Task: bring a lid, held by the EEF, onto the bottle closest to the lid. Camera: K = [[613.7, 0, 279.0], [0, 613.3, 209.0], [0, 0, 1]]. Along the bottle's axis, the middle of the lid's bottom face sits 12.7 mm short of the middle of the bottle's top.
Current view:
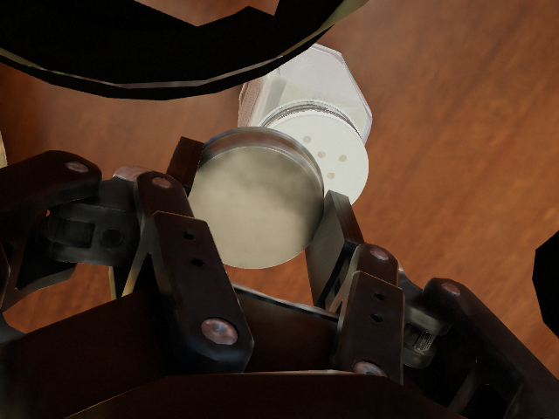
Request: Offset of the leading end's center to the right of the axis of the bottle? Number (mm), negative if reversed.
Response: -19.0
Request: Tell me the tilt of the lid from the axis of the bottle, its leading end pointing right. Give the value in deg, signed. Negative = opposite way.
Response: +1
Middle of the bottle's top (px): [310, 172]
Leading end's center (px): [253, 192]
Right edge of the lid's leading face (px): [324, 185]
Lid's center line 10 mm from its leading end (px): [252, 207]
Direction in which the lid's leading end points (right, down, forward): [-0.02, -0.47, 0.88]
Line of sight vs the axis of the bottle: 26°
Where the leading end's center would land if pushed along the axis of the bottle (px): [252, 175]
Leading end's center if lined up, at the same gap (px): [313, 189]
